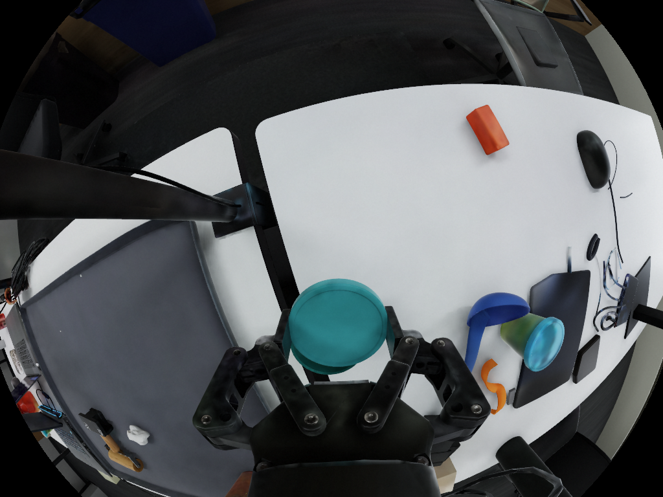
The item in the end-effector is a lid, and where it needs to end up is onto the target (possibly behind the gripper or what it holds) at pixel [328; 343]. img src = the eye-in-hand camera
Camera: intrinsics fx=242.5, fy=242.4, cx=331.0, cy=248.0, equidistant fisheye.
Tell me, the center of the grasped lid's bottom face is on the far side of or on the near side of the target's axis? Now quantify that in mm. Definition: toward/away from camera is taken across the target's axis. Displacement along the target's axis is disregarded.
28.0 mm to the near side
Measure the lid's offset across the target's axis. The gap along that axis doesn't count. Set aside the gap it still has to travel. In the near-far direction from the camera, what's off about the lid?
It's too near the camera.
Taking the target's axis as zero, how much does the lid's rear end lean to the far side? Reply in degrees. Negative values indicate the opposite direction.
10.0
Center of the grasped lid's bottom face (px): (338, 323)
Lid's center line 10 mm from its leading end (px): (338, 330)
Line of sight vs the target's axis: 27.3 deg
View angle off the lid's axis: 32.4 deg
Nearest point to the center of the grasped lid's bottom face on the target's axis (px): (327, 355)
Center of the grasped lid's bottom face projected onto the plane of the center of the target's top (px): (337, 313)
